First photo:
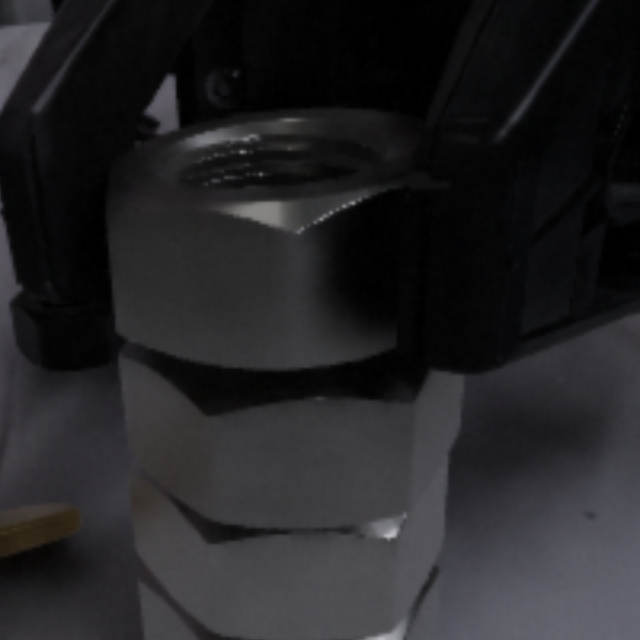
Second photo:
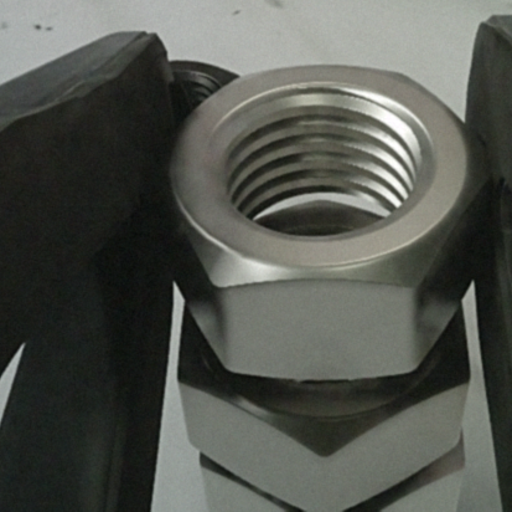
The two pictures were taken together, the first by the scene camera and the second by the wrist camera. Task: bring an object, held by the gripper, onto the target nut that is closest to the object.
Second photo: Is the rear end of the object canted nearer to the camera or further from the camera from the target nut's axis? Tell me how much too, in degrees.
0°

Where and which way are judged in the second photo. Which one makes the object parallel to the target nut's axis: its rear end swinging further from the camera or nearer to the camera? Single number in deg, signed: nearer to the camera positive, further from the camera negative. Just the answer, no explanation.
0

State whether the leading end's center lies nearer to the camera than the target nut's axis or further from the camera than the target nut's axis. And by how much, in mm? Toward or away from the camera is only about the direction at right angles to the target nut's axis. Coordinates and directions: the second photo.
Further, 2 mm

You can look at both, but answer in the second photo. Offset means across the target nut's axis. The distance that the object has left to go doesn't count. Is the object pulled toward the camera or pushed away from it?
pushed
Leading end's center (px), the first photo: (273, 301)
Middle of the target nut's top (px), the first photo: (285, 324)
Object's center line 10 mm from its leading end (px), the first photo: (272, 177)
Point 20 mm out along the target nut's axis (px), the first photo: (280, 68)
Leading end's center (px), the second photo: (323, 262)
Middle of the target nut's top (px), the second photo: (320, 299)
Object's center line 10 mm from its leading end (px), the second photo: (319, 174)
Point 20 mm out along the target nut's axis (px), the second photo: (318, 113)
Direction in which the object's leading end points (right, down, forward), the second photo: [0.04, 0.74, 0.67]
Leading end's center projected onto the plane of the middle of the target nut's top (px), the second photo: (323, 284)
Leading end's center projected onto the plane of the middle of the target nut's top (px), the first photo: (273, 332)

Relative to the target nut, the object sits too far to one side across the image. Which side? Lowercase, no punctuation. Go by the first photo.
left

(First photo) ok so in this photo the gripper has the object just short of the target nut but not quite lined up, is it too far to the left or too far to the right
too far to the left
